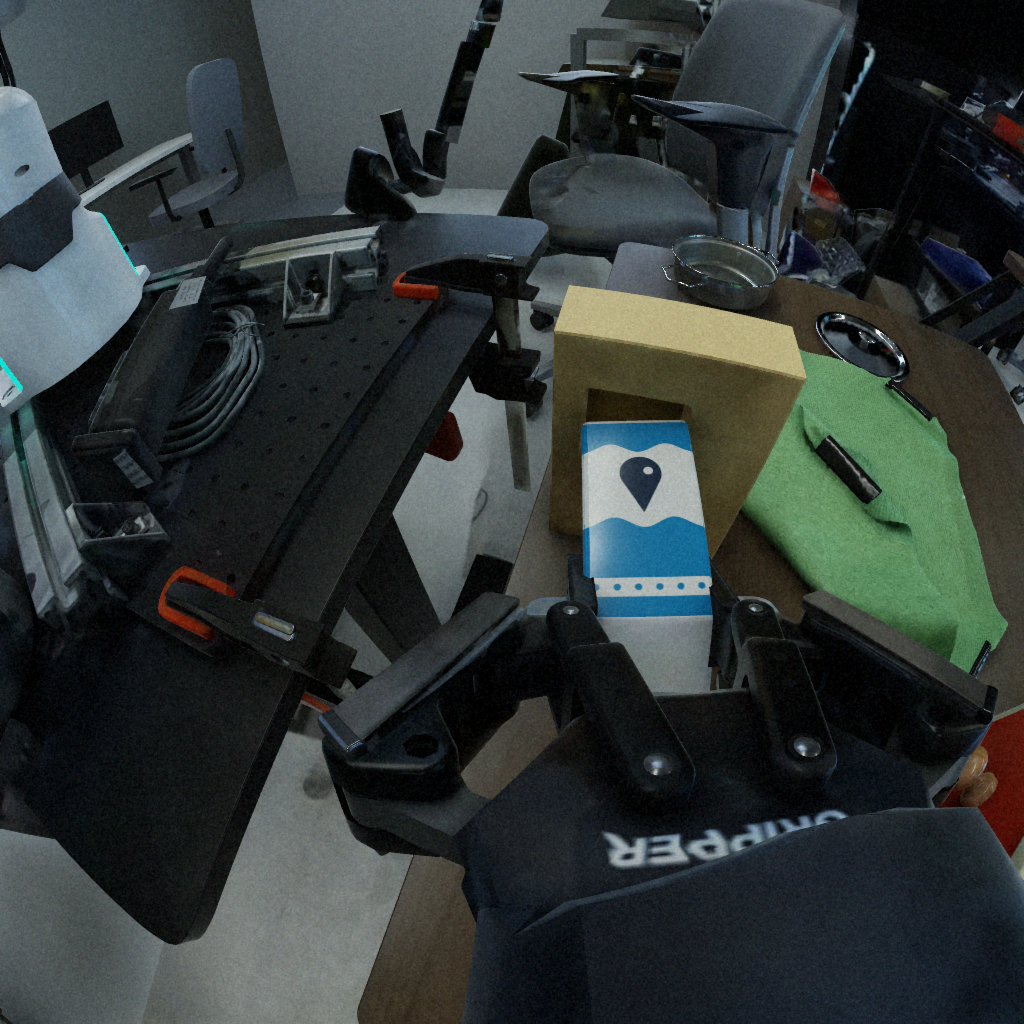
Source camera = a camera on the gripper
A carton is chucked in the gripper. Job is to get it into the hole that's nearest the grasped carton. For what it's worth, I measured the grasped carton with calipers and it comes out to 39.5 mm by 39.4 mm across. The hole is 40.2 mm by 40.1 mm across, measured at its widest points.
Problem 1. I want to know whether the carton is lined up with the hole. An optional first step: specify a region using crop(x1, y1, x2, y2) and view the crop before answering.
crop(380, 320, 830, 770)
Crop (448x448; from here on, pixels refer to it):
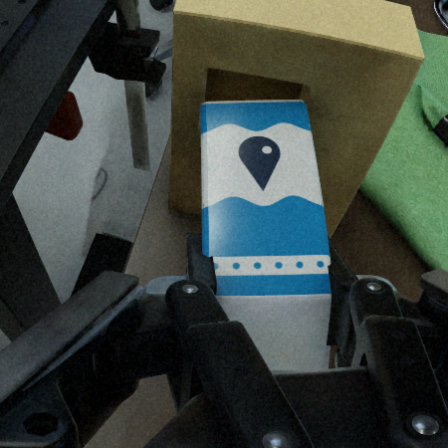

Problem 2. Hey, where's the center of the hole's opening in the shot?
(250, 113)

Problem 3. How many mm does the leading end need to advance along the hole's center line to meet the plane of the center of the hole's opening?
3.6 mm

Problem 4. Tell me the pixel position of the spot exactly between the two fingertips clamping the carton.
(255, 257)

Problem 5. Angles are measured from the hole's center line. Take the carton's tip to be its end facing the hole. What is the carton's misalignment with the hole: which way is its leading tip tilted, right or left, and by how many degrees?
Left, 10 degrees

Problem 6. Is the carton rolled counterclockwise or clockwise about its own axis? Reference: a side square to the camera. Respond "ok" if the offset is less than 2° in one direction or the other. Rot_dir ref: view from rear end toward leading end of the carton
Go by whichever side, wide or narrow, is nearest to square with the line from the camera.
Clockwise

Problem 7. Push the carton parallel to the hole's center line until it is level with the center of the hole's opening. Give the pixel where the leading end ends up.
(252, 124)

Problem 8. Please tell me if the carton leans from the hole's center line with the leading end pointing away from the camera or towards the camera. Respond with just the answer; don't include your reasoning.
Towards

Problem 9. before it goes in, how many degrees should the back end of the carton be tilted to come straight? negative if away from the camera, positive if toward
+2°

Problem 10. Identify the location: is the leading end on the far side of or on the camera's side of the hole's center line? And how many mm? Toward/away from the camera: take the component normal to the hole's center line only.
6.3 mm to the far side

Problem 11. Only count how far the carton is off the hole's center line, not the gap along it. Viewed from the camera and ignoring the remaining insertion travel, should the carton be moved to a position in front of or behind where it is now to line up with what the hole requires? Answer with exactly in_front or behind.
in_front

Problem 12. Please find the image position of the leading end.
(251, 131)

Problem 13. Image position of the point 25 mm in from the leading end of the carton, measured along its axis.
(256, 184)

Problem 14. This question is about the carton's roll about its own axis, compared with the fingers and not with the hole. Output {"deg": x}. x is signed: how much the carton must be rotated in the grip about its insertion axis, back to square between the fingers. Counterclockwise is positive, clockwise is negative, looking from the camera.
{"deg": -6}

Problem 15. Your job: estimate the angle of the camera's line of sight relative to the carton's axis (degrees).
50

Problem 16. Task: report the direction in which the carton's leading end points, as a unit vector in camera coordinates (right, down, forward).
[0.08, -0.84, 0.54]

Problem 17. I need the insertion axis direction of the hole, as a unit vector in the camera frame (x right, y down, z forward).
[0.24, -0.81, 0.54]

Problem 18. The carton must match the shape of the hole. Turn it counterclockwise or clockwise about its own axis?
Clockwise

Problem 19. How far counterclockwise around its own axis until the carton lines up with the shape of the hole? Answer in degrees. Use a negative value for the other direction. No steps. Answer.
-7
